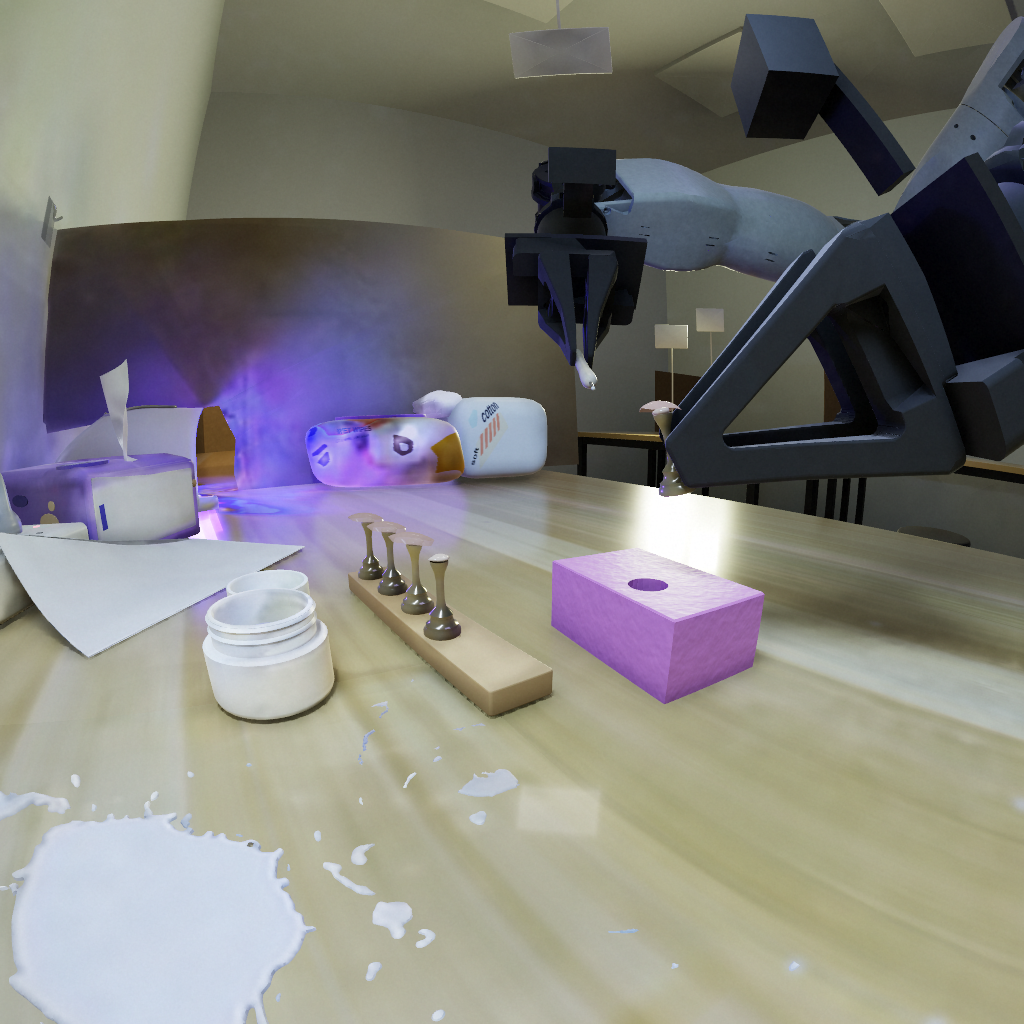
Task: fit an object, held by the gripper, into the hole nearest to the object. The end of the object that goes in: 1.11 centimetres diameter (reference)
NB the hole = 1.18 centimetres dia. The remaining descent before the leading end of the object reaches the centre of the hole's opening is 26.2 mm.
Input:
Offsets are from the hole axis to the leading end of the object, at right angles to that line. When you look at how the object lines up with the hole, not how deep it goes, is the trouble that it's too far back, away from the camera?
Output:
Yes
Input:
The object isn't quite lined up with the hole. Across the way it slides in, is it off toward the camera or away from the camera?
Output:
away
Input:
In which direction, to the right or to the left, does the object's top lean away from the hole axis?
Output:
Left
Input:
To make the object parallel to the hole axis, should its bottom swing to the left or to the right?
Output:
Left
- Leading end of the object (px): (678, 492)
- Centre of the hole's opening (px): (648, 584)
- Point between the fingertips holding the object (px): (670, 459)
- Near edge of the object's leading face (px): (678, 495)
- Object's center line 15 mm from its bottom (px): (668, 440)
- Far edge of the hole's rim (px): (649, 578)
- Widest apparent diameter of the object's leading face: 38 px
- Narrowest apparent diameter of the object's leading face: 7 px
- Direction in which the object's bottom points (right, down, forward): [0.23, 0.96, 0.15]
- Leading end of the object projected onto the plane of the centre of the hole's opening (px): (672, 580)
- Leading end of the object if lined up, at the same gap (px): (653, 493)
